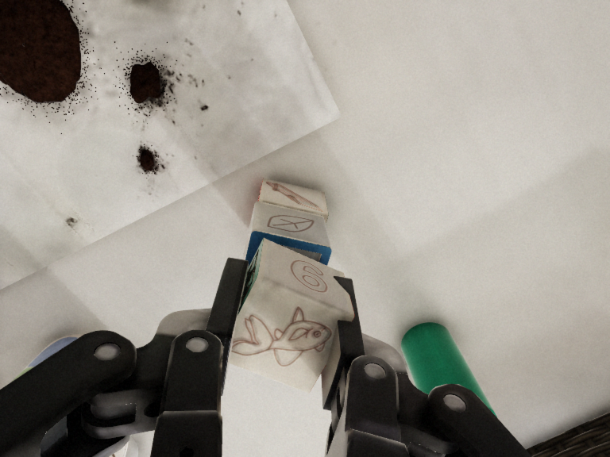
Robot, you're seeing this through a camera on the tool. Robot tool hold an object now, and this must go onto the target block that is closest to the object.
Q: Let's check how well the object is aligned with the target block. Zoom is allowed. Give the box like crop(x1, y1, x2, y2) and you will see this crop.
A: crop(170, 170, 390, 390)
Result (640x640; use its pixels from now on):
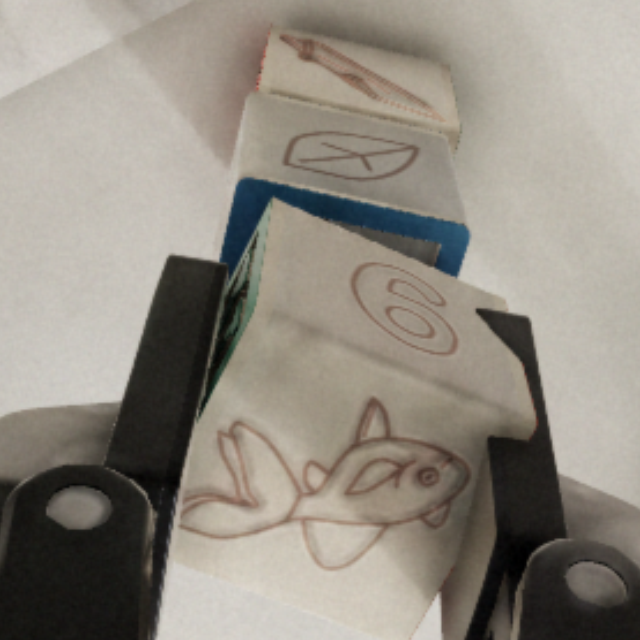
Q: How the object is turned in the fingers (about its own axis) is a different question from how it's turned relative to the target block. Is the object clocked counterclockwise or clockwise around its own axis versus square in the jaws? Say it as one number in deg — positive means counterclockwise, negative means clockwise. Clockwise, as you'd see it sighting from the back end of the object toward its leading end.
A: -15.0
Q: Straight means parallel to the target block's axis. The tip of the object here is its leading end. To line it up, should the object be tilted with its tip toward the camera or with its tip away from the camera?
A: Tilt it 5.3° with its tip toward the camera.
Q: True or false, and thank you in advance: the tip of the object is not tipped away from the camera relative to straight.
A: False
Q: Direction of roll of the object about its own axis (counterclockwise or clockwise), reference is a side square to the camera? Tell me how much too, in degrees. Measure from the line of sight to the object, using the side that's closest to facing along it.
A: Clockwise, 24.8°
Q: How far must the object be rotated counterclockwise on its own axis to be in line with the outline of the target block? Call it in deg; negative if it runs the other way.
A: 11.5
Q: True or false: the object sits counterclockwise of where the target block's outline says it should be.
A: False.
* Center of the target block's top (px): (330, 303)
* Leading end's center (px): (335, 349)
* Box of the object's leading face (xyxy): [170, 194, 504, 491]
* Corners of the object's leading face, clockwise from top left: (272, 194), (504, 295), (393, 491), (170, 401)
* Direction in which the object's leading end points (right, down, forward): [-0.04, -0.33, 0.94]
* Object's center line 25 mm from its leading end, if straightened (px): (335, 482)
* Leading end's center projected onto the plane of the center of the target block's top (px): (335, 305)
